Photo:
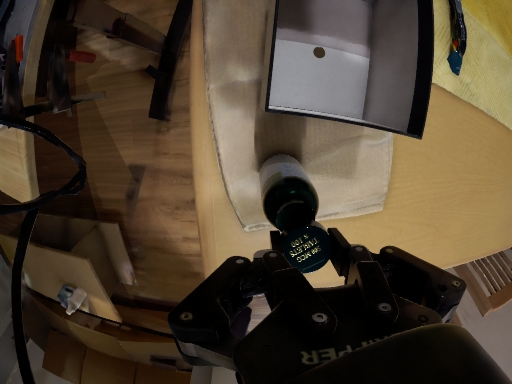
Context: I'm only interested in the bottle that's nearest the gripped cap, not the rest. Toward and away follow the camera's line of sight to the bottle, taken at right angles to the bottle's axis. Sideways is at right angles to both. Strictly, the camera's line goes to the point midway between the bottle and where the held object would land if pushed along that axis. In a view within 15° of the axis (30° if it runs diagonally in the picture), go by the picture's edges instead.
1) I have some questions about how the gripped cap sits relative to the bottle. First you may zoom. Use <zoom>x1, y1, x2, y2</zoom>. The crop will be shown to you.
<zoom>250, 200, 350, 300</zoom>
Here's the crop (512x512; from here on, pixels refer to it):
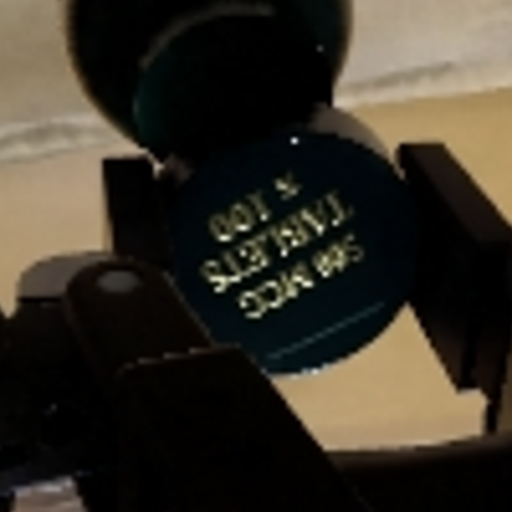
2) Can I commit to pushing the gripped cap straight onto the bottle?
Not yet. Swing the gripped cap's tail end 11.9 degrees farther from the camera, pivoting on its leading end. Shift the gripped cap 16 mm closer to the camera. Then guide it straight on.
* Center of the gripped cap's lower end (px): (275, 220)
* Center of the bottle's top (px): (235, 104)
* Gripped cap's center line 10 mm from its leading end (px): (286, 251)
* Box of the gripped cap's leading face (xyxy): [144, 96, 403, 332]
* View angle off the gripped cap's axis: 27.7 degrees
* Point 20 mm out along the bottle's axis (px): (260, 181)
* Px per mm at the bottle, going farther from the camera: 5.6
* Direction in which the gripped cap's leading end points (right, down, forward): [0.05, -0.22, 0.97]
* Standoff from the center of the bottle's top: 9 mm
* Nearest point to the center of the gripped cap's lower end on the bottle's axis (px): (246, 137)
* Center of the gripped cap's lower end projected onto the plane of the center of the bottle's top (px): (264, 186)
